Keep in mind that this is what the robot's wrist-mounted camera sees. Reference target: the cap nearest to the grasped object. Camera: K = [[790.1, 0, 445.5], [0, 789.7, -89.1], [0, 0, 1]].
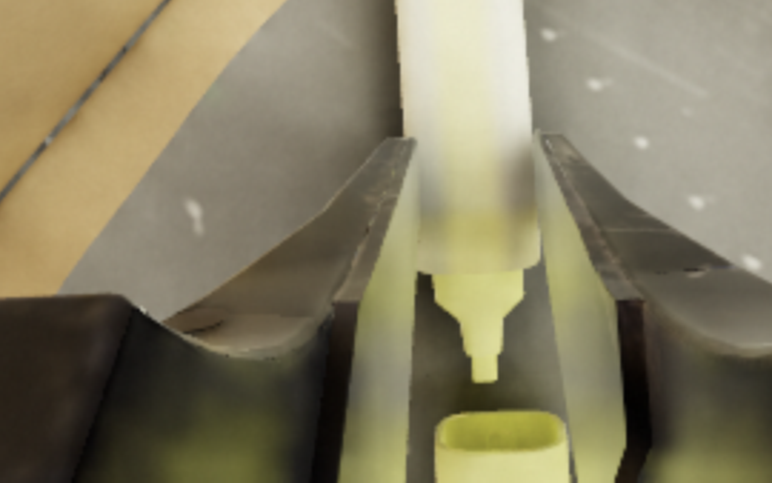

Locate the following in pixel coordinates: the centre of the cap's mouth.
(500, 431)
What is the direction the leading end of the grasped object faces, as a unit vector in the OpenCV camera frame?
[0.07, 1.00, -0.01]
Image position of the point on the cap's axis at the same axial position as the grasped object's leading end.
(497, 384)
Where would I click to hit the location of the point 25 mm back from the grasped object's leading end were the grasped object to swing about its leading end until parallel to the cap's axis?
(476, 237)
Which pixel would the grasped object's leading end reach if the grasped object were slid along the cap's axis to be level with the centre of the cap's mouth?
(488, 425)
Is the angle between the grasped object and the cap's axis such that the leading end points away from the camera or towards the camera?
Away
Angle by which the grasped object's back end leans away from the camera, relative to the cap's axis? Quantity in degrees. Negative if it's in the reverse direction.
-9
